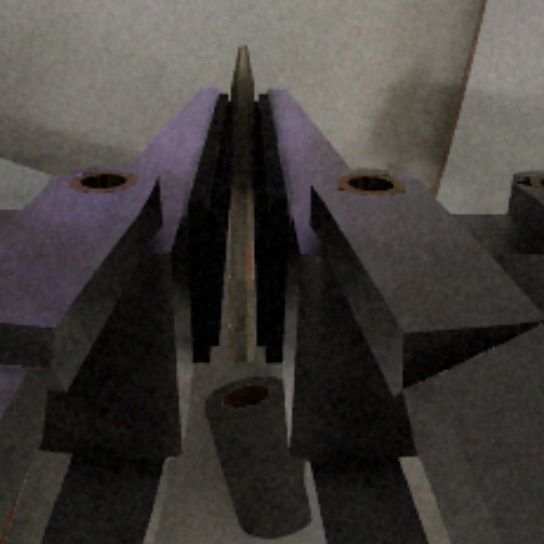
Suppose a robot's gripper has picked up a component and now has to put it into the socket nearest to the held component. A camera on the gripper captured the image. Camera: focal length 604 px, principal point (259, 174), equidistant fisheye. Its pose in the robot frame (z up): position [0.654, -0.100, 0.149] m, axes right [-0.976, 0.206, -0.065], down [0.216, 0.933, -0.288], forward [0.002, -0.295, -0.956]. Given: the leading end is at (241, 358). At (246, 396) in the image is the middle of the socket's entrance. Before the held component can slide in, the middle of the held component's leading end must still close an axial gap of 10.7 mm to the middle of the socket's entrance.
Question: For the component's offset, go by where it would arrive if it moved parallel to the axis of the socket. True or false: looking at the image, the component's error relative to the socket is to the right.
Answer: True
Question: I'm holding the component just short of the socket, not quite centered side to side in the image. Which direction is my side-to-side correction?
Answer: Leftward.
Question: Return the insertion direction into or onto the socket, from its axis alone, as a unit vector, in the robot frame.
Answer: [0.00, 0.92, -0.39]
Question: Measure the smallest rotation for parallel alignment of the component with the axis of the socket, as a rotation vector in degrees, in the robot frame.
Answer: [1, 5, 12]
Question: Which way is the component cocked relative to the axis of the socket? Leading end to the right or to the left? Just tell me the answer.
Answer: Left
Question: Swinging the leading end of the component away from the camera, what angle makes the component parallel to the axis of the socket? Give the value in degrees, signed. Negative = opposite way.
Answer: -2
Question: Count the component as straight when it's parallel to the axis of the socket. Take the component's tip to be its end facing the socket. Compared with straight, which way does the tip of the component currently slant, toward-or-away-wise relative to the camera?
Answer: Away from the camera
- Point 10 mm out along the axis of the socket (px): (237, 360)
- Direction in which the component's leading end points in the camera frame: [-0.01, 0.99, 0.11]
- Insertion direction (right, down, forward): [0.22, 0.97, 0.10]
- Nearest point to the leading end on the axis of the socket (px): (236, 357)
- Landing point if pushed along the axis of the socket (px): (251, 396)
